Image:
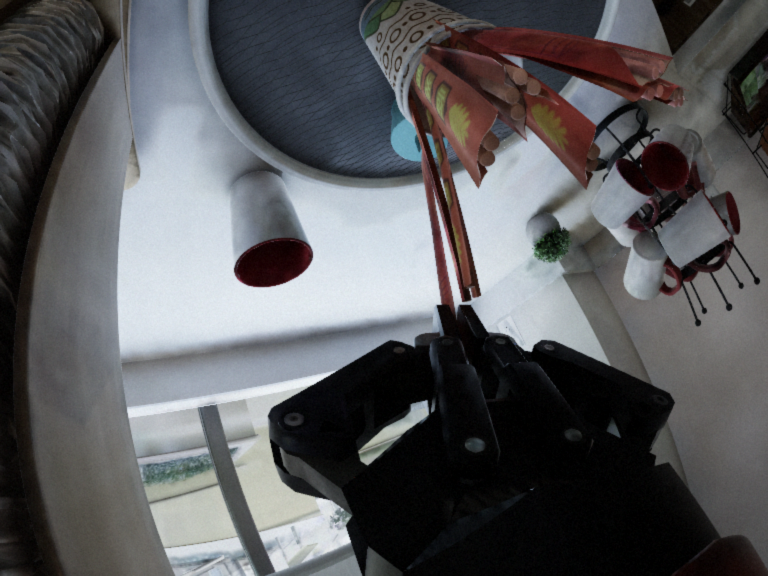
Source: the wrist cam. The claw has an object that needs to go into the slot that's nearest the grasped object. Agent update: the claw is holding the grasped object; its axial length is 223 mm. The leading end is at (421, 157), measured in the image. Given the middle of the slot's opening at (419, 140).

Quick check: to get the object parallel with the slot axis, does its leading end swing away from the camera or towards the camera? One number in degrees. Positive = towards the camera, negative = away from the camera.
13
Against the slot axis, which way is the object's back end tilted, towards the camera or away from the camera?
towards
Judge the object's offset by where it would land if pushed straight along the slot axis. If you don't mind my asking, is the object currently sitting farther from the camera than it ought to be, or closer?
farther
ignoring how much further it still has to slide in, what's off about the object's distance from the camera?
it's too far
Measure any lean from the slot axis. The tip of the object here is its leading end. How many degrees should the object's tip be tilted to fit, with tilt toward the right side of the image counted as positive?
4°
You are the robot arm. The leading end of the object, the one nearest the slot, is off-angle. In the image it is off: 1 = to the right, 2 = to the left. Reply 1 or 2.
2
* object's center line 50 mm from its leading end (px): (426, 182)
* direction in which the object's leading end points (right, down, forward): [0.01, -0.73, 0.68]
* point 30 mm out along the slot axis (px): (420, 159)
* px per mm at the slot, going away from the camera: 0.8
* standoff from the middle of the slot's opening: 7.2 mm
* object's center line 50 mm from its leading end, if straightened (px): (423, 193)
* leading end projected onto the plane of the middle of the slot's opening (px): (421, 152)
